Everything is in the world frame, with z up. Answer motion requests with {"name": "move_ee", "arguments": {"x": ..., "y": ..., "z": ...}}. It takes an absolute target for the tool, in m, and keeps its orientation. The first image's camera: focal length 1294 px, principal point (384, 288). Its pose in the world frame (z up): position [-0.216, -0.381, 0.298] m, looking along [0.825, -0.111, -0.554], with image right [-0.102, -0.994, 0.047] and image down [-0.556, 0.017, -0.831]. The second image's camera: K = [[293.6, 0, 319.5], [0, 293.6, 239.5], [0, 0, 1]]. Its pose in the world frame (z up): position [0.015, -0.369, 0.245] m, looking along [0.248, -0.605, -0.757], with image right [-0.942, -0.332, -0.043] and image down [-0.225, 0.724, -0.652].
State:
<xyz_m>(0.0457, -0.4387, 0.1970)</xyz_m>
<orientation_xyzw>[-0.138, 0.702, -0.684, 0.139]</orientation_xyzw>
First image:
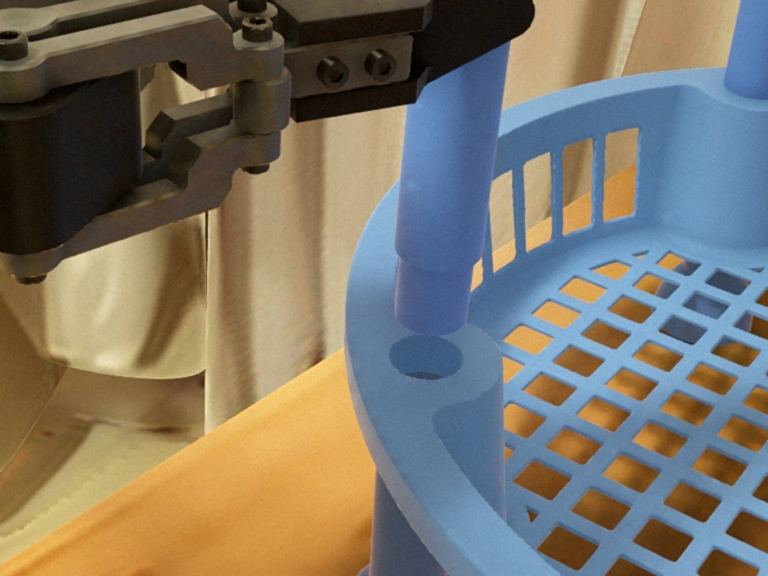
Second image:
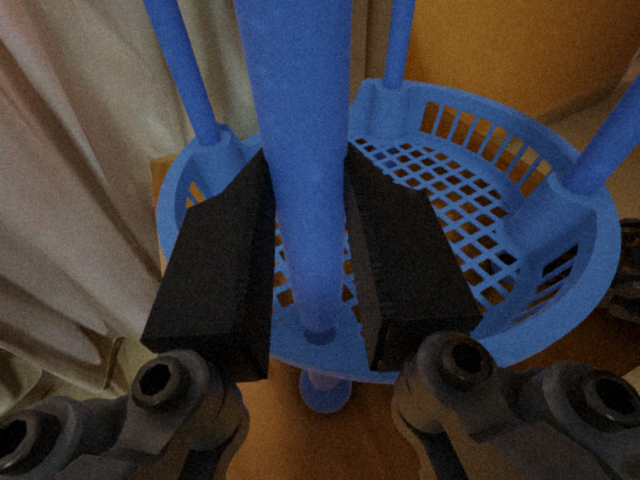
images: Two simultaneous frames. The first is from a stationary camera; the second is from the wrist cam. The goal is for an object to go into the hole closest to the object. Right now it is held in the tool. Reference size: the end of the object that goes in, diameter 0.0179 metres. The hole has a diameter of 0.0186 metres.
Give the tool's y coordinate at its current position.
-0.4387 m
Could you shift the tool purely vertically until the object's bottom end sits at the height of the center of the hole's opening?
{"name": "move_ee", "arguments": {"x": 0.0457, "y": -0.4387, "z": 0.1848}}
